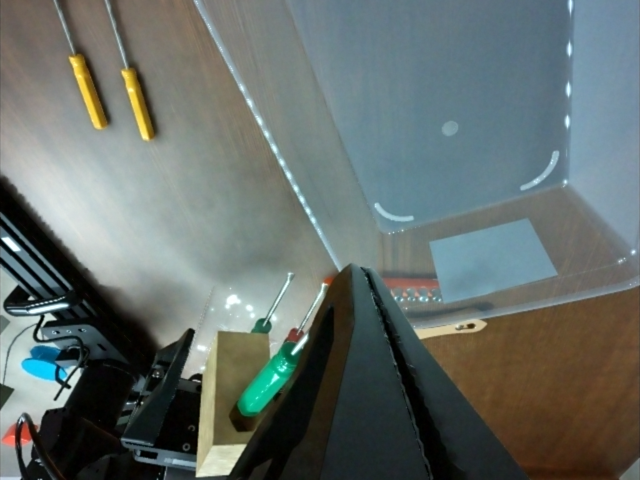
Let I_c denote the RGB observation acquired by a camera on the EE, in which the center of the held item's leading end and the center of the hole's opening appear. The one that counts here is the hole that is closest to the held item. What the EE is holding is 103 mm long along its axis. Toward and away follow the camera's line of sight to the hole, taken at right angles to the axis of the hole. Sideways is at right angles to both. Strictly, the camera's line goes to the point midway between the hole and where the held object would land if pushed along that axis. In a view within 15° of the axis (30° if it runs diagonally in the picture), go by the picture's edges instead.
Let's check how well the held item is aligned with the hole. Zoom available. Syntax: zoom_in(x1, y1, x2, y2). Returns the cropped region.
zoom_in(210, 330, 320, 440)
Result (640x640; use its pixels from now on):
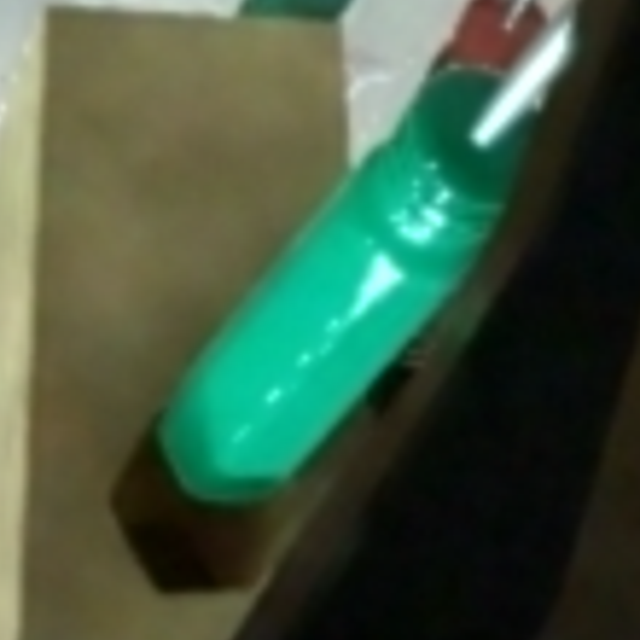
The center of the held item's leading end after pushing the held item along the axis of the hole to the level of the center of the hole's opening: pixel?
(209, 460)
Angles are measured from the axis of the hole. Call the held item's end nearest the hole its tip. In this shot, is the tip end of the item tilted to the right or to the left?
It's tilted to the left.
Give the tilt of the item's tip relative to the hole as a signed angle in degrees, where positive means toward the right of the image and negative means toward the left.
-5.0°
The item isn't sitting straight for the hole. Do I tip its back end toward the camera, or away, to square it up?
Toward
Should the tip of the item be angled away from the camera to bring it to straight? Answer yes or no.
yes
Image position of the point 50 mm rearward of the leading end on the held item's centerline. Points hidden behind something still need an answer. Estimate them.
(472, 144)
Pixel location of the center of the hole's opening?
(205, 497)
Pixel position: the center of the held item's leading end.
(218, 445)
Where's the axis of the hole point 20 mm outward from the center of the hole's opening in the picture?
(266, 397)
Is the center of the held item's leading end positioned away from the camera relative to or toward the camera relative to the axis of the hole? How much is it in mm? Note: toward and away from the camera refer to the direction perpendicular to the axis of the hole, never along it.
away, 2.7 mm
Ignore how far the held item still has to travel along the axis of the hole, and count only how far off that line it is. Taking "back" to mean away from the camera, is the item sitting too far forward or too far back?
too far back
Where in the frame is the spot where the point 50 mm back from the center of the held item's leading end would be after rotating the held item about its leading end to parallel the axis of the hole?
(394, 150)
